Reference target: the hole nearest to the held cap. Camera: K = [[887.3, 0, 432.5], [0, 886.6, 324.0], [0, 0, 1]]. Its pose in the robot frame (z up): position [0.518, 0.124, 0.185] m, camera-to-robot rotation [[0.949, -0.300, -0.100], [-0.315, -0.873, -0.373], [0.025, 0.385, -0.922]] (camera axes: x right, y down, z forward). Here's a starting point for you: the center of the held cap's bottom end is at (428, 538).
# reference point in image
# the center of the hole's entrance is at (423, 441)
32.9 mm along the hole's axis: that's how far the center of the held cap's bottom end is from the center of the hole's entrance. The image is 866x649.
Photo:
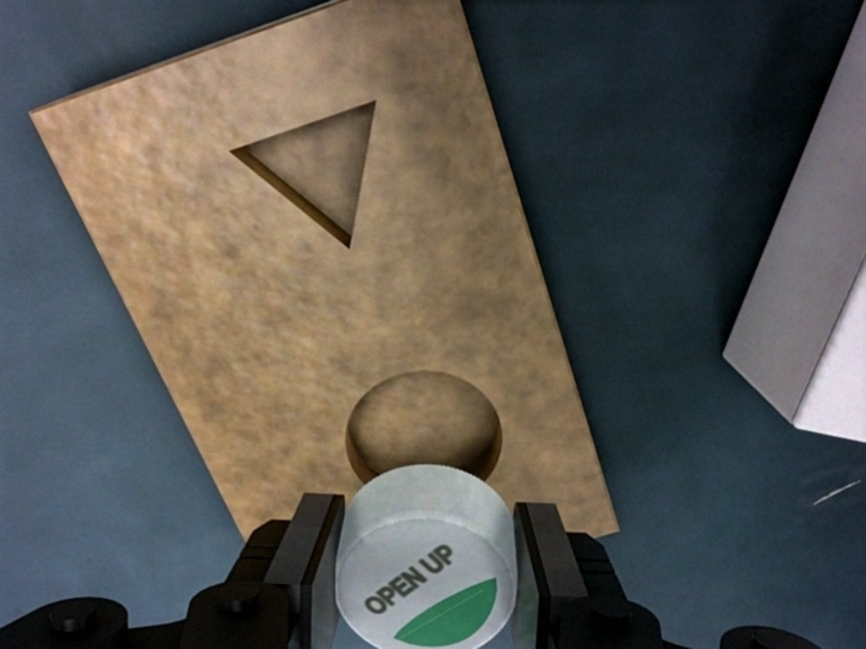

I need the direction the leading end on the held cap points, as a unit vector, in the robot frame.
[0.07, 0.00, -1.00]

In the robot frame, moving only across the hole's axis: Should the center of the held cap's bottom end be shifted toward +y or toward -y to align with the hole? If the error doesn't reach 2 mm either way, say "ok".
ok

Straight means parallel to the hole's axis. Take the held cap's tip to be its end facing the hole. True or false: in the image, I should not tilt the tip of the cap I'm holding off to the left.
False

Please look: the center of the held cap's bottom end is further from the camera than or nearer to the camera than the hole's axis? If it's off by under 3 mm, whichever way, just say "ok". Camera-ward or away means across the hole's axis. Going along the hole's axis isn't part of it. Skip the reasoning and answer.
ok

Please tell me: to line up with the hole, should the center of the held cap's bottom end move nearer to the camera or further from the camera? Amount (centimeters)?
0.1 cm nearer

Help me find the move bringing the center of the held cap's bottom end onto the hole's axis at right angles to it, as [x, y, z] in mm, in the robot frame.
[-0.1, 0.6, 0.0]

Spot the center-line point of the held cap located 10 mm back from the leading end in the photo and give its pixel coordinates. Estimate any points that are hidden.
(425, 575)

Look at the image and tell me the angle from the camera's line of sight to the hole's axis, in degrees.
30

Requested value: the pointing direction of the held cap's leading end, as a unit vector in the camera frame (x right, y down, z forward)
[0.04, -0.40, 0.92]

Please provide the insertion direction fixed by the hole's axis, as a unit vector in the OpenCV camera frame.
[-0.03, -0.39, 0.92]

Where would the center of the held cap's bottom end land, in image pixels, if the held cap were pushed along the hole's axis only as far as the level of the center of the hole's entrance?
(425, 443)
